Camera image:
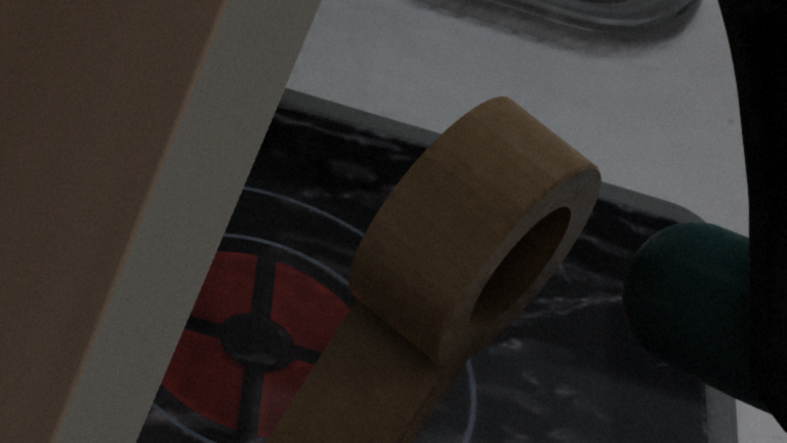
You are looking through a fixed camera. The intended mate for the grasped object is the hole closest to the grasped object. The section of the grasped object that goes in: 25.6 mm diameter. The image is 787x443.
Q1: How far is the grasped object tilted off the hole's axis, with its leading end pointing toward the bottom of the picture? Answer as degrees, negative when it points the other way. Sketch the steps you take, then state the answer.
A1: Leading end at (635, 270)
20 mm back along its center line: (734, 312)
If it were straight, that would be at (724, 340)
The difference has a component of 28.3 px toward the top of the picture
At about 5.83 px/mm, that's 28.3 / 5.83 = 4.9 mm
Its tail end leans asin(4.9 / 20) = 14° that way, so its leading end points toward the bottom of the picture
Answer: 14
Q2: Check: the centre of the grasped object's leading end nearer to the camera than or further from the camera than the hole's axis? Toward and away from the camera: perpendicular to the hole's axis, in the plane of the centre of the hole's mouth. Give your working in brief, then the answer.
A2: Leading end at (635, 270), hole at (520, 268)
Gap along the axis ≈ 15.1 mm
Pushed straight in, it lands at (569, 217)
Its miss has a component of 6.4 px further from the camera
Scale that way ≈ 1.39 px/mm
Offset = 6.4 / 1.39 = 4.6 mm
Answer: further
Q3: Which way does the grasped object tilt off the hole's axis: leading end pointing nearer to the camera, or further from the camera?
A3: further
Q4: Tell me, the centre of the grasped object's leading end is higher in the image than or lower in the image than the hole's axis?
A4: higher
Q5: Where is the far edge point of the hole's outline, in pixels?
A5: (535, 279)
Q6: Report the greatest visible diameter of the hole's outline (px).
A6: 154 px
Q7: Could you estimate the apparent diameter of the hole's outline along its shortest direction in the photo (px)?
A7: 38 px
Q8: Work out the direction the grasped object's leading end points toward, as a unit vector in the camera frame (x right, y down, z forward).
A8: [-0.81, -0.35, 0.47]
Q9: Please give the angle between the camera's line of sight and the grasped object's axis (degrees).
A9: 67°
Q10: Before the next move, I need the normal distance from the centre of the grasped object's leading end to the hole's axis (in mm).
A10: 13.1 mm
